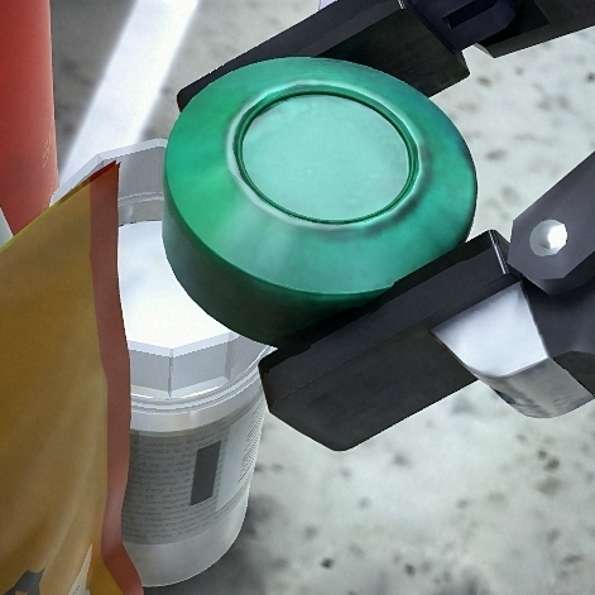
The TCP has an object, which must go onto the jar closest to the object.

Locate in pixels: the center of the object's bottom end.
[309, 237]
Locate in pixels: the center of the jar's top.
[165, 243]
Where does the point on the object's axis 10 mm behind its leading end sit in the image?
[316, 193]
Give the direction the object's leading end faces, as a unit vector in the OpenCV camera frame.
[-0.15, 0.56, 0.81]
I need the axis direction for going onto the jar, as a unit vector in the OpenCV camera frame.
[-0.15, 0.44, 0.89]
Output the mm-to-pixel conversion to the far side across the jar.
6.1
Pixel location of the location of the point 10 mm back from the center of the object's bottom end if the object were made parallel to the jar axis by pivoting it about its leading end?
[315, 202]
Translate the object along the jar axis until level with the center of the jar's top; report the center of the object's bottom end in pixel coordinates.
[302, 274]
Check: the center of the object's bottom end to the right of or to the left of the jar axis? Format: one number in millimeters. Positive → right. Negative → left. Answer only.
+20.1
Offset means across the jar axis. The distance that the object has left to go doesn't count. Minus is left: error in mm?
20.1 mm
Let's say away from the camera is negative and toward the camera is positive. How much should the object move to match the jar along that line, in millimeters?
-2.3 mm
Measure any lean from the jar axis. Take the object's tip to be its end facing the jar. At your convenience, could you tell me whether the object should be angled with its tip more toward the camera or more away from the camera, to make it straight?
Away
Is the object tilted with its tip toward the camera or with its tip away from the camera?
It's tilted 8.0° with its tip toward the camera.
